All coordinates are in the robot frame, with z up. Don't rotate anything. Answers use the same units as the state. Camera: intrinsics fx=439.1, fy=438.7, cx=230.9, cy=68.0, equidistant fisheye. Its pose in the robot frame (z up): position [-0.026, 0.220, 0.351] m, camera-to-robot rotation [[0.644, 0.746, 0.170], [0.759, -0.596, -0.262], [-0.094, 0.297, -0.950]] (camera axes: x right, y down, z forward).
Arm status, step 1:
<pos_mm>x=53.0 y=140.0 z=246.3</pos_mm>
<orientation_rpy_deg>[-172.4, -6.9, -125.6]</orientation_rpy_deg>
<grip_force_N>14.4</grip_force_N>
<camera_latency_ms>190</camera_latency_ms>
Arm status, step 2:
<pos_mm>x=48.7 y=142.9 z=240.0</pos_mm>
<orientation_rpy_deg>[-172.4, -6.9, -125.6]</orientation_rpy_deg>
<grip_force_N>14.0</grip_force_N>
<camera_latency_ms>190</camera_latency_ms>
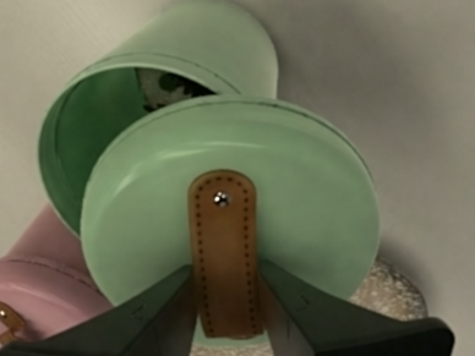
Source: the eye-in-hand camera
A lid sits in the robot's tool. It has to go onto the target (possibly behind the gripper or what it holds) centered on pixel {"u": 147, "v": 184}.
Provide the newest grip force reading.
14.0 N

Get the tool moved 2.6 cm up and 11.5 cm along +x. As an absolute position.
x=163.7 y=142.9 z=266.0

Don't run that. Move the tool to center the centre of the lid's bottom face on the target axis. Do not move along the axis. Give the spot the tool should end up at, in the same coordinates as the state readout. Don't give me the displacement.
x=18.8 y=121.6 z=240.0
